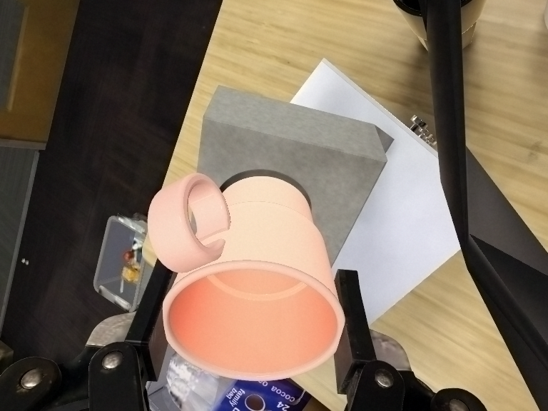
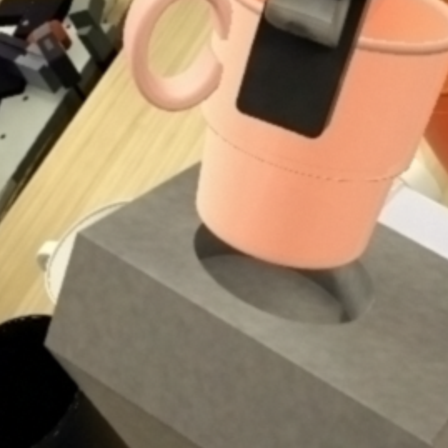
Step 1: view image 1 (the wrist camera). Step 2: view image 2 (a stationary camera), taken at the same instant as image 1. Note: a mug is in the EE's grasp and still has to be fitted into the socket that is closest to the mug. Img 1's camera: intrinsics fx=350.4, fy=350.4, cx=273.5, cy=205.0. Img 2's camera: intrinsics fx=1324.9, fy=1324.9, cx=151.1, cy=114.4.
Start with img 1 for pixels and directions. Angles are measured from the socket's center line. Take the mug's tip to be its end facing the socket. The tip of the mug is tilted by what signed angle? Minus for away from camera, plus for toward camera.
-5°
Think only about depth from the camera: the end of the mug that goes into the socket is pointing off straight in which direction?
Away from the camera
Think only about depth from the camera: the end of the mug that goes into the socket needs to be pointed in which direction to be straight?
Toward the camera
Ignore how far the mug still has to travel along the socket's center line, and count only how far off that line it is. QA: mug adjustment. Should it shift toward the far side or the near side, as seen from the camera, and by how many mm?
Far side, 5 mm
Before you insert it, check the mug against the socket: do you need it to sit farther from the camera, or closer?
Farther
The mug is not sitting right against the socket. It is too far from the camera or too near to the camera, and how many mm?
Too near to the camera, by 5 mm.
